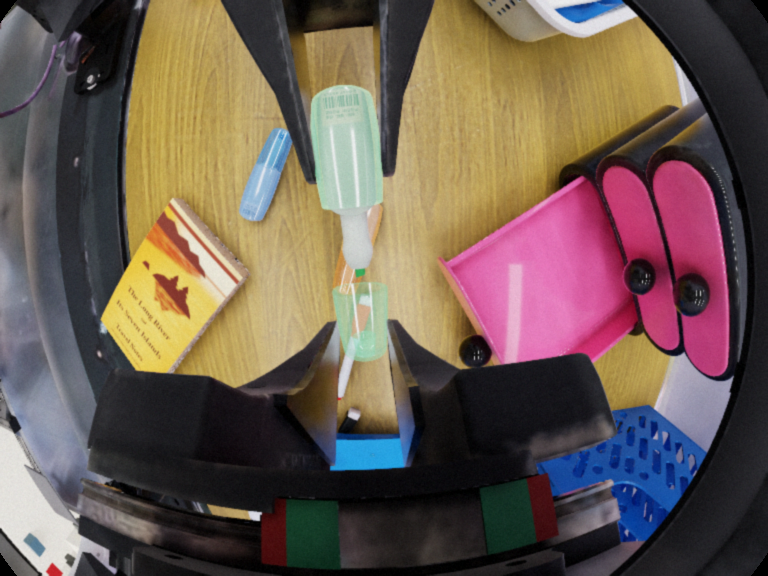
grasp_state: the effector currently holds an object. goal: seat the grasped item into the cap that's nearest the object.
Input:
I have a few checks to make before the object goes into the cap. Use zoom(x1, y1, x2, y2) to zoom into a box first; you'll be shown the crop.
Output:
zoom(320, 160, 470, 310)
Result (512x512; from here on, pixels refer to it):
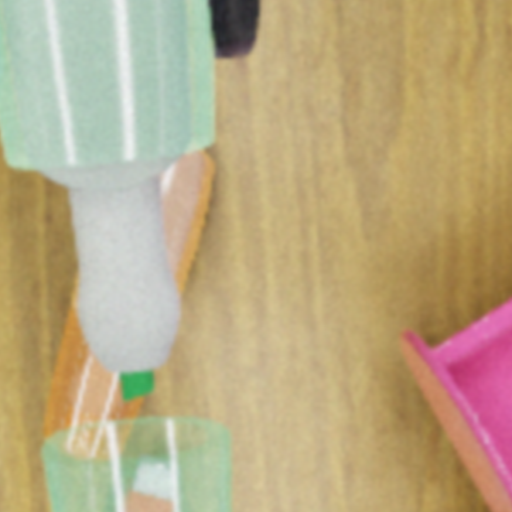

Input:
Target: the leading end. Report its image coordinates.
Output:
(139,399)

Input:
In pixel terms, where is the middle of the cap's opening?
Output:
(136,439)

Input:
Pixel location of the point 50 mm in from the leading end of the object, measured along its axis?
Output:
(96,15)

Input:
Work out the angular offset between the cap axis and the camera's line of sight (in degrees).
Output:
66°

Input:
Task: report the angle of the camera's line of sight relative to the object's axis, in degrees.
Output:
64°

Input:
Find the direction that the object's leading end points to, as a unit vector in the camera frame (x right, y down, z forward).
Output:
[0.07, 0.88, 0.47]

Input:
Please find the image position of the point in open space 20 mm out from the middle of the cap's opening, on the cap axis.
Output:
(124,294)

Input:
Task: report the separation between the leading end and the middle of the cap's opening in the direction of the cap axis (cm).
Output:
0.5 cm

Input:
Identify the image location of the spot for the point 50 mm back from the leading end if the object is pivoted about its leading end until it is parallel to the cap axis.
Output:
(110,12)

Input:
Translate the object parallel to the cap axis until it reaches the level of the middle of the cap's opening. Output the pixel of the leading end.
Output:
(141,433)

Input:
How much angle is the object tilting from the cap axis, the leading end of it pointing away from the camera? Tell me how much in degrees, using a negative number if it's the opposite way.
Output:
3

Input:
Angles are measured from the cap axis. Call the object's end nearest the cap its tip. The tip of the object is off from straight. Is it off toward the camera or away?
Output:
away

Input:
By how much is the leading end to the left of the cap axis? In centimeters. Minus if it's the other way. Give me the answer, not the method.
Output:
-0.1

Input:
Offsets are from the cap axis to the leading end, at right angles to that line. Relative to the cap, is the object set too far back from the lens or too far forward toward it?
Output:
Too far back from the lens, 2 mm.

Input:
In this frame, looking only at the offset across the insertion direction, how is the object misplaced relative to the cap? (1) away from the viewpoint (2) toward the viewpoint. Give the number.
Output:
1

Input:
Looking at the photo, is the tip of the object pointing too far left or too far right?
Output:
It's pointing too far right.

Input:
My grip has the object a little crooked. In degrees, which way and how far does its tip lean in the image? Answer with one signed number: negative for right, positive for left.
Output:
-2°

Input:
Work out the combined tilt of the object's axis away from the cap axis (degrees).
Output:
4°
